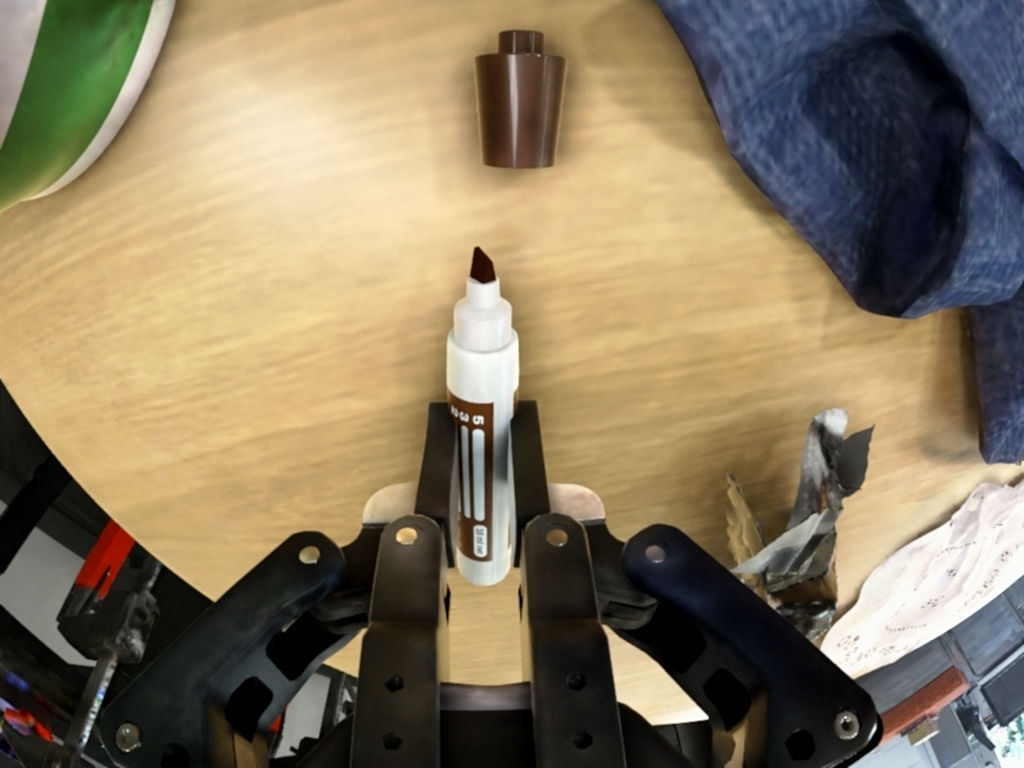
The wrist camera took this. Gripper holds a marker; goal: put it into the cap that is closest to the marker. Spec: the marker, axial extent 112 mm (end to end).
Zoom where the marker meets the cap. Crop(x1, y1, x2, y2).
crop(350, 130, 640, 420)
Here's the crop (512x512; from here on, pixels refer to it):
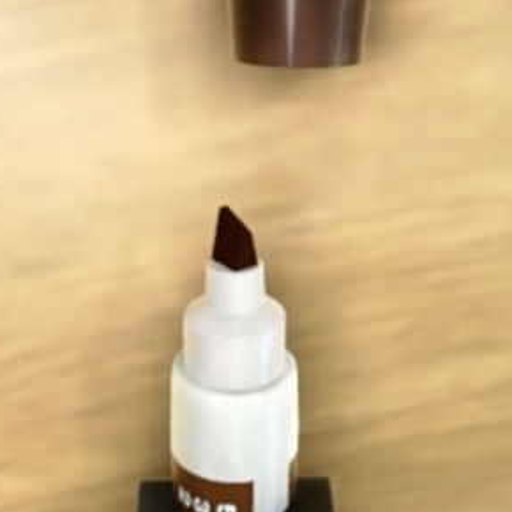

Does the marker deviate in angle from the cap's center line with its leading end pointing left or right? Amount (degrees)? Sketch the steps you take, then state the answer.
Leading end at [232, 210]
30 mm back along its center line: [231, 422]
If it were straight, that would be at [234, 433]
The difference has a component of 3.6 px left
At about 7.58 px/mm, that's 3.6 / 7.58 = 0.5 mm
Its tail end leans asin(0.5 / 30) = 1° that way, so its leading end points right
Final answer: 1° right

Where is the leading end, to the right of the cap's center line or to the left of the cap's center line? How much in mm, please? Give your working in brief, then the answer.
Leading end at [232, 210], cap at [297, 60]
Gap along the axis ≈ 16.5 mm
Pushed straight in, it lands at [232, 69]
Its miss has a component of 64.6 px left
Scale that way ≈ 8.76 px/mm
Offset = 64.6 / 8.76 = 7.4 mm
Final answer: 7.4 mm left

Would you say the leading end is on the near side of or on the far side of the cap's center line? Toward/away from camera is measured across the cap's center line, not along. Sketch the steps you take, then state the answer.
Leading end at [232, 210], cap at [297, 60]
Gap along the axis ≈ 16.5 mm
Pushed straight in, it lands at [232, 69]
Its miss has a component of 9.5 px to the near side
Scale that way ≈ 1.08 px/mm
Offset = 9.5 / 1.08 = 8.8 mm
Final answer: Near side
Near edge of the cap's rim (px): [299, 68]
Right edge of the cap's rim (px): [356, 62]
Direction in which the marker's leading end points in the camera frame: [0.04, -0.80, -0.60]
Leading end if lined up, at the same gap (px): [294, 190]
